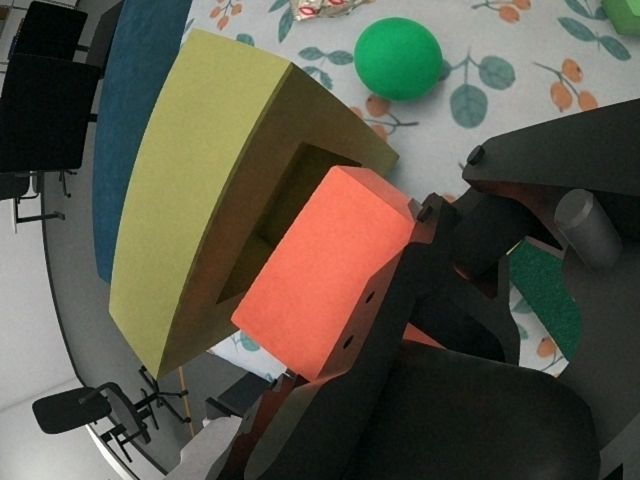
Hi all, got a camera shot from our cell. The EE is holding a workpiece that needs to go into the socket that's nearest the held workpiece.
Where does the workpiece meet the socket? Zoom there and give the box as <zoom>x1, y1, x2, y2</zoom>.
<zoom>160, 70, 440, 350</zoom>
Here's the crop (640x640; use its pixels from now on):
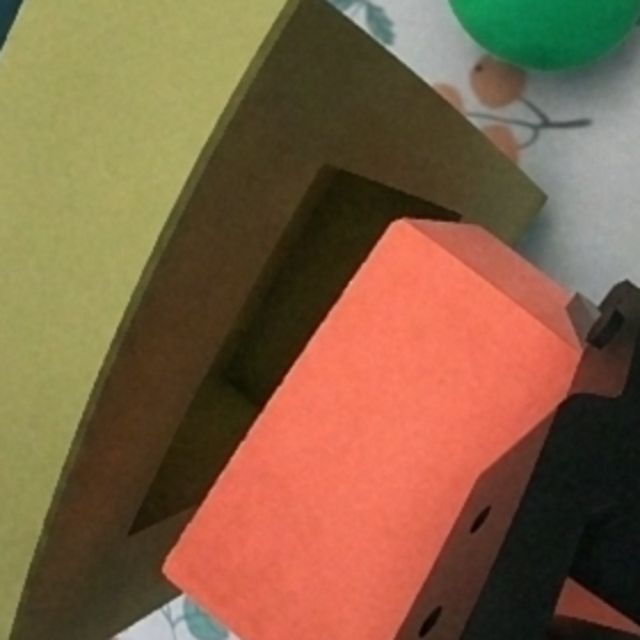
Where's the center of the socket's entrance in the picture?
[313, 355]
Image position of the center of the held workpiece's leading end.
[336, 373]
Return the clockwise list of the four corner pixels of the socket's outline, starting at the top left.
[323, 162], [463, 214], [309, 451], [125, 538]
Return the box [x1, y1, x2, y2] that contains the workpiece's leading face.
[157, 213, 475, 571]
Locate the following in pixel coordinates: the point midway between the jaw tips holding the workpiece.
[492, 485]
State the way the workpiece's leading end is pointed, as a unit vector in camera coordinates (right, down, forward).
[-0.77, -0.63, 0.10]
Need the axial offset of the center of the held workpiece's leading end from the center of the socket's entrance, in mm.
6 mm
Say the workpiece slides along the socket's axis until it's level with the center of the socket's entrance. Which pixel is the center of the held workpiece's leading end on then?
[311, 352]
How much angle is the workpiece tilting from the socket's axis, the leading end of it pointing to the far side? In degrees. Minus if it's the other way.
-8.2
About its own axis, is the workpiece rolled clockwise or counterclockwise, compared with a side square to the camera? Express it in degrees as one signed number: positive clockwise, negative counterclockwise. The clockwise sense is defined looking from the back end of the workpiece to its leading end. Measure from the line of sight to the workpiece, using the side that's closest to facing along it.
-22.6
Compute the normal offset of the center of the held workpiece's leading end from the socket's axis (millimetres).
2 mm
